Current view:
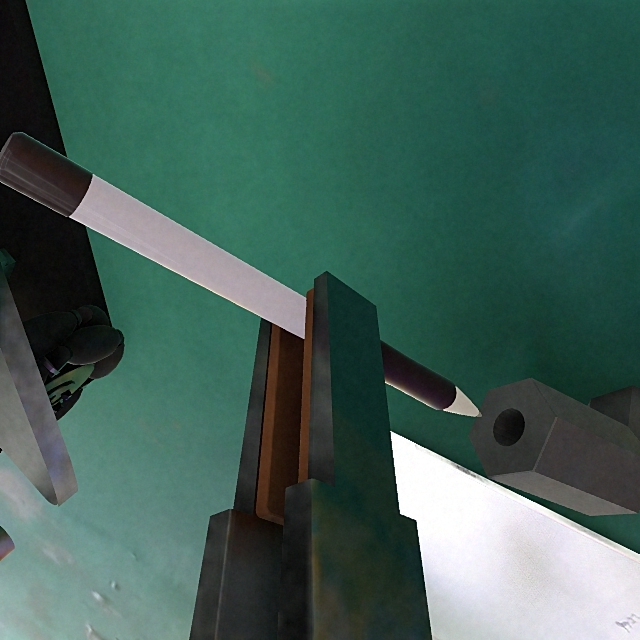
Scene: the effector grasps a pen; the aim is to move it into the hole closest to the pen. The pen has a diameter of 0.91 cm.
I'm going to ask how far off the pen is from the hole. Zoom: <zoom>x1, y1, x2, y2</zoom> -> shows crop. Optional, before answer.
<zoom>370, 340, 570, 540</zoom>
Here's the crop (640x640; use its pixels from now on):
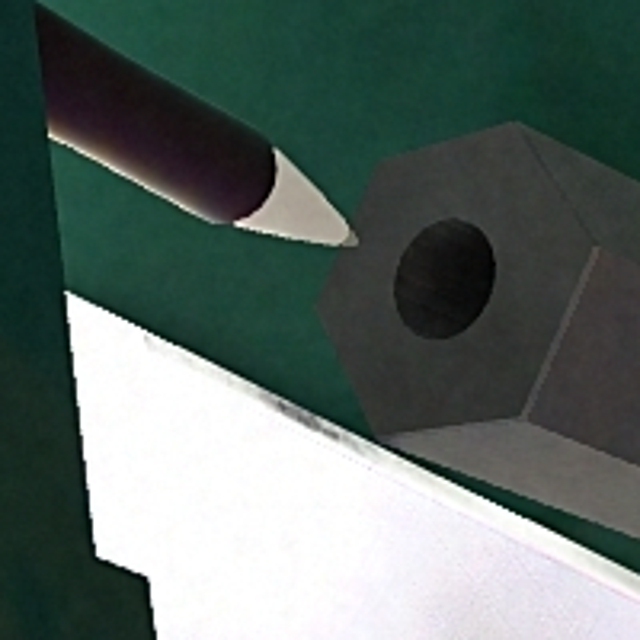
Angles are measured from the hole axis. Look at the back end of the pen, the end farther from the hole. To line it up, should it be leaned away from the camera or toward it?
Away
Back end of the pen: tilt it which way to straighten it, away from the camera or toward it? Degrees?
Away from the camera, 12°
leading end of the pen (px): (355, 242)
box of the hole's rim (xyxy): [394, 218, 495, 340]
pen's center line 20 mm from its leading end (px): (236, 176)
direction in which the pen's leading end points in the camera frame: [0.70, 0.39, 0.60]
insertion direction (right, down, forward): [0.82, 0.38, 0.42]
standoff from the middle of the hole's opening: 12 mm
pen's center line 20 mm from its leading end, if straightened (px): (198, 173)
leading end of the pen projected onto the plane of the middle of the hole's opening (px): (443, 280)
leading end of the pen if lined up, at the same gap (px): (354, 239)
